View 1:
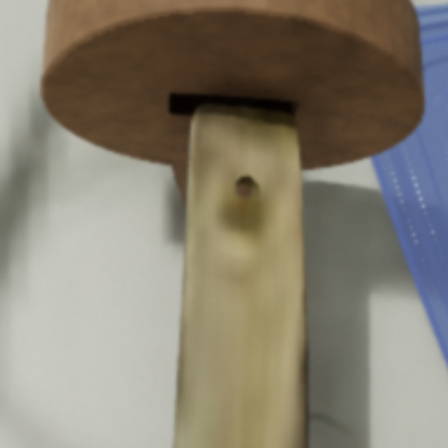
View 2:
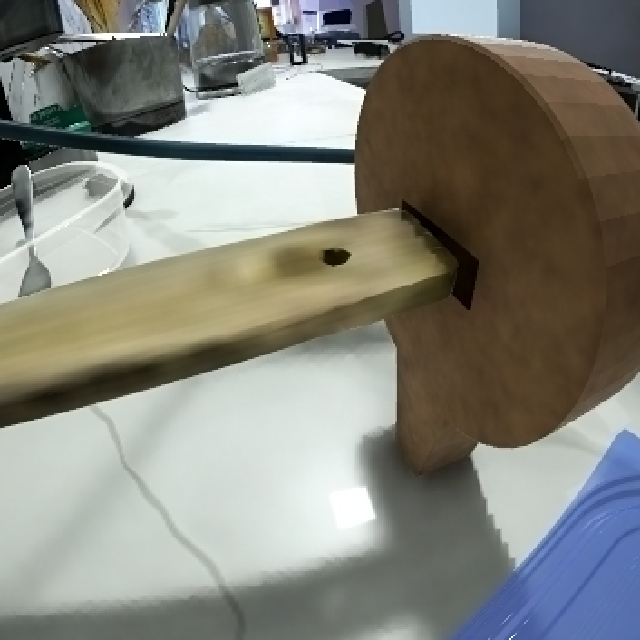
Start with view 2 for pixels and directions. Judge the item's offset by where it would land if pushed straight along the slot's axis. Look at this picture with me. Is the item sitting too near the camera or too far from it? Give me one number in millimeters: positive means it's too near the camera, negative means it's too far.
+3.3 mm

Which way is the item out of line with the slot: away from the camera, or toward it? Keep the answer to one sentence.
It is out of line toward the camera.

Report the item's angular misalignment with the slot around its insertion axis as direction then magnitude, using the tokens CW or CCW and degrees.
CW 5

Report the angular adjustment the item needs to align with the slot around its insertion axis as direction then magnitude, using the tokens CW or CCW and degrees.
CCW 5
